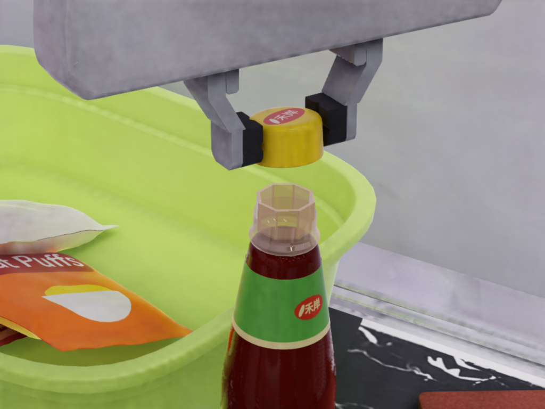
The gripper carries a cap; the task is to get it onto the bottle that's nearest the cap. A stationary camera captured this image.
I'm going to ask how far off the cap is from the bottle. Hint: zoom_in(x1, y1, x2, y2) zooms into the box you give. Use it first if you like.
zoom_in(230, 90, 360, 220)
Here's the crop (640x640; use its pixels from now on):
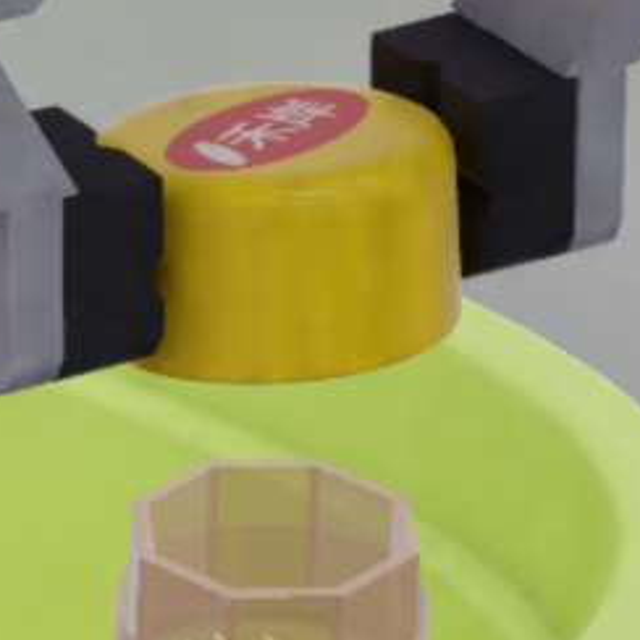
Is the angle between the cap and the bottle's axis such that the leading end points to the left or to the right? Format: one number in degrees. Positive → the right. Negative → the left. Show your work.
Leading end at (276, 322)
10 mm back along its center line: (270, 209)
If it were straight, that would be at (280, 216)
The difference has a component of 10.0 px to the left
At about 12.02 px/mm, that's 10.0 / 12.02 = 0.8 mm
Its rear end leans asin(0.8 / 10) = 5° that way, so its leading end points to the right
=> 5
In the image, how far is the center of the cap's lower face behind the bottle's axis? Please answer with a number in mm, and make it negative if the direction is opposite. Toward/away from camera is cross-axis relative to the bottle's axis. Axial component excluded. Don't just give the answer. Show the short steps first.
Leading end at (276, 322), bottle at (272, 526)
Gap along the axis ≈ 19.7 mm
Pushed straight on, it lands at (269, 527)
Its miss has a component of 0.5 px toward the viewer
Scale that way ≈ 5.77 px/mm
Offset = 0.5 / 5.77 = 0.1 mm
=> -0.1
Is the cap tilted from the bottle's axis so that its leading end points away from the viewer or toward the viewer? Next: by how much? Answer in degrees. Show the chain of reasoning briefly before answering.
Leading end at (276, 322)
10 mm back along its center line: (270, 209)
If it were straight, that would be at (280, 216)
The difference has a component of 7.8 px away from the viewer
At about 5.46 px/mm, that's 7.8 / 5.46 = 1.4 mm
Its rear end leans asin(1.4 / 10) = 8° that way, so its leading end points toward the viewer
=> toward, 8°
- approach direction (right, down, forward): [-0.03, 0.87, 0.50]
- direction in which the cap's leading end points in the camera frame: [0.05, 0.93, 0.36]
